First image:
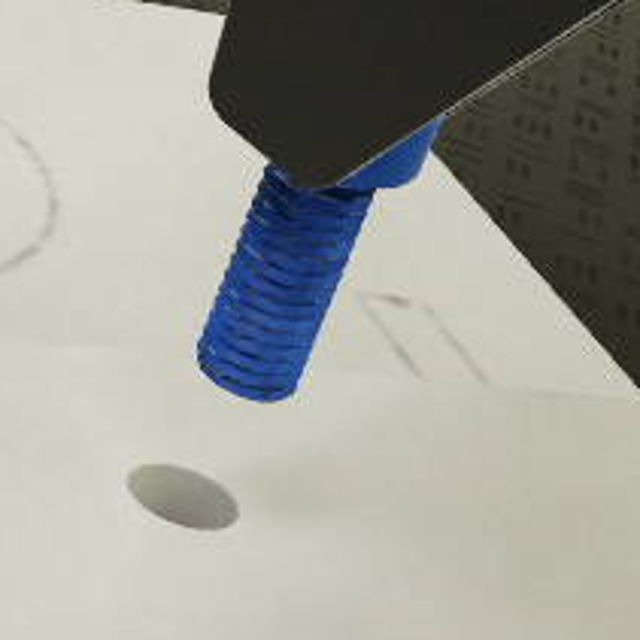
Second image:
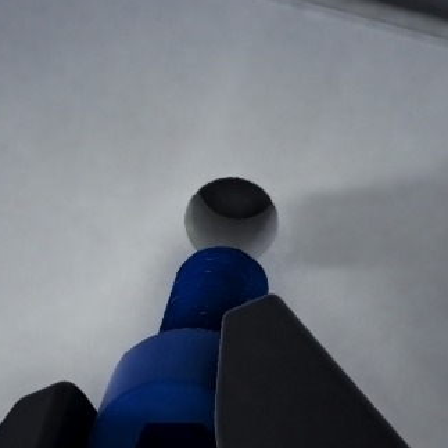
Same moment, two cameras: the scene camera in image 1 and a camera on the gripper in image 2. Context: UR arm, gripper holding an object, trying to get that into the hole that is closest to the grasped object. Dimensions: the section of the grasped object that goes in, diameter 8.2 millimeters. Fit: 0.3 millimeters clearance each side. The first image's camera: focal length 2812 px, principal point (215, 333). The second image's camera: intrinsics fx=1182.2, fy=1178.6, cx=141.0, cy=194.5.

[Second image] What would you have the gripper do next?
Swing the object's rear end 4° towards the camera, pivoting on its leading end. Shift the object 1.7 mm towards the camera. Then push it straight in.
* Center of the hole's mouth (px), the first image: (183, 495)
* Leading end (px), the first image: (245, 369)
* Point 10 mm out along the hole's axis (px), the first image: (223, 387)
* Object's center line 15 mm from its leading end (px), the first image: (310, 204)
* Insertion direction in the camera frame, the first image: [-0.31, 0.85, 0.43]
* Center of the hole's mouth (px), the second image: (231, 222)
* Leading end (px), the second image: (222, 286)
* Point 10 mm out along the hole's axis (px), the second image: (225, 258)
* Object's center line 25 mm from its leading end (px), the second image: (187, 440)
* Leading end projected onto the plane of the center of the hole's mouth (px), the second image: (229, 237)
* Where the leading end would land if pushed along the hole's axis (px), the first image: (194, 507)
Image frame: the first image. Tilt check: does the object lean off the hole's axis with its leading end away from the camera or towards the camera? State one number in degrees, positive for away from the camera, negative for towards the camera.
4
